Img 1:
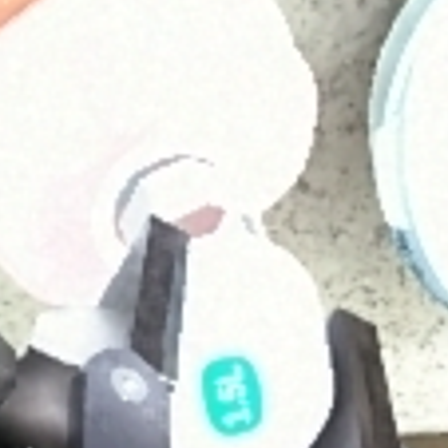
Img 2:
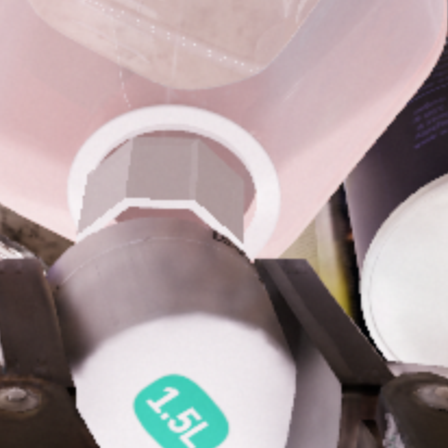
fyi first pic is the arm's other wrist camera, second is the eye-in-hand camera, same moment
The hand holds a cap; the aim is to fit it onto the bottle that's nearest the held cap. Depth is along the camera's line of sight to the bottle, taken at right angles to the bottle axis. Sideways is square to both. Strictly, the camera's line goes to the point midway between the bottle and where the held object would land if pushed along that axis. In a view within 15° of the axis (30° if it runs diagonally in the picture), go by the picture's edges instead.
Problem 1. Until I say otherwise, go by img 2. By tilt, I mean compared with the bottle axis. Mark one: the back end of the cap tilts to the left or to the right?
right

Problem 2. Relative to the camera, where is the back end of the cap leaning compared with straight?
Toward the camera

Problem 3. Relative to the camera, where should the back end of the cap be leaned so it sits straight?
Away from the camera

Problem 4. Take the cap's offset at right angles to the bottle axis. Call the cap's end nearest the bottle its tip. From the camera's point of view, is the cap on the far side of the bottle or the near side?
The near side

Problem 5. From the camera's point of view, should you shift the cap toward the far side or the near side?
The far side

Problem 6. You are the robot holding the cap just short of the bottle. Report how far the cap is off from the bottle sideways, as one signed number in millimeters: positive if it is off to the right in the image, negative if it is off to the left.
-0.7 mm

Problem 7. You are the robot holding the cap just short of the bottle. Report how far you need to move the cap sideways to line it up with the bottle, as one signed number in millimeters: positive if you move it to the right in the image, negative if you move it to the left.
+0.7 mm
